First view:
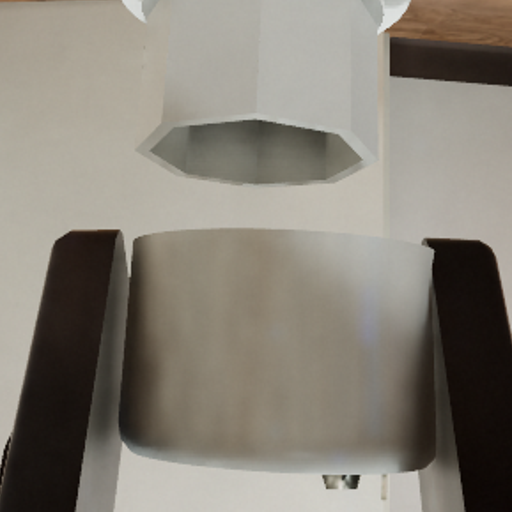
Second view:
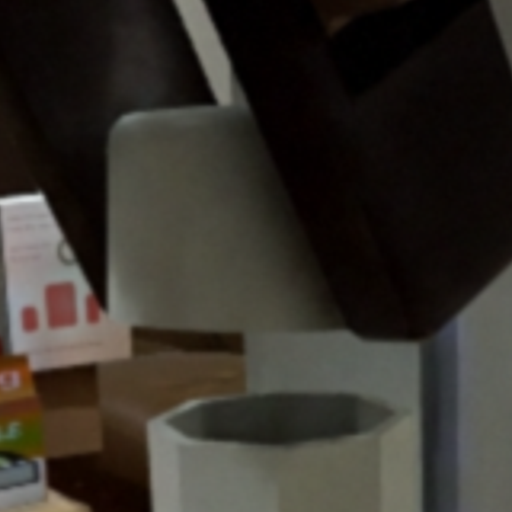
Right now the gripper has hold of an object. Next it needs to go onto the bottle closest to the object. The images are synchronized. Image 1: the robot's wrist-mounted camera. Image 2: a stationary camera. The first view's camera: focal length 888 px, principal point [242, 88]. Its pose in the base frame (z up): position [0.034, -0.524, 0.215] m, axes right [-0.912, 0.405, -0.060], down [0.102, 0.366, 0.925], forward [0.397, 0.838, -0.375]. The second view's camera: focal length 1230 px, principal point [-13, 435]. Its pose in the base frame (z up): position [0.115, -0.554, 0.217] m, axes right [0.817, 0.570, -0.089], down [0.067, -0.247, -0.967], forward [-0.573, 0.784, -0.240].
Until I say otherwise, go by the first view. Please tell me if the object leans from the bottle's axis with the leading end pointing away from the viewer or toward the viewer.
toward
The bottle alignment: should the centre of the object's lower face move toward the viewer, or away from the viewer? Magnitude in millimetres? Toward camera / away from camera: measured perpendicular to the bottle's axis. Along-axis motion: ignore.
toward, 2 mm
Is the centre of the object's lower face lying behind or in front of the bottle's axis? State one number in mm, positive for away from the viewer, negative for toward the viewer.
2
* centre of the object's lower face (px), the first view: [284, 250]
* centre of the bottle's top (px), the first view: [256, 156]
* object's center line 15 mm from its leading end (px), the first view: [278, 410]
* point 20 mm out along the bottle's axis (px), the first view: [244, 360]
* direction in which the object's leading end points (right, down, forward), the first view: [0.05, -0.95, 0.29]
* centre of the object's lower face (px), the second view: [263, 315]
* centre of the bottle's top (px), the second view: [276, 415]
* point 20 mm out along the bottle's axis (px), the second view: [269, 203]
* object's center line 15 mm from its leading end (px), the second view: [267, 157]
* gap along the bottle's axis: 9 mm
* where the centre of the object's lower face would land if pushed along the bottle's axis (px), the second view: [267, 406]
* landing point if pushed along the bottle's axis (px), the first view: [287, 164]
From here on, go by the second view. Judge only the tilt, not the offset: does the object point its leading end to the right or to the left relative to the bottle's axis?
left
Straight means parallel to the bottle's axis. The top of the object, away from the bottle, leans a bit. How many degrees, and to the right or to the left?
3.0° to the right
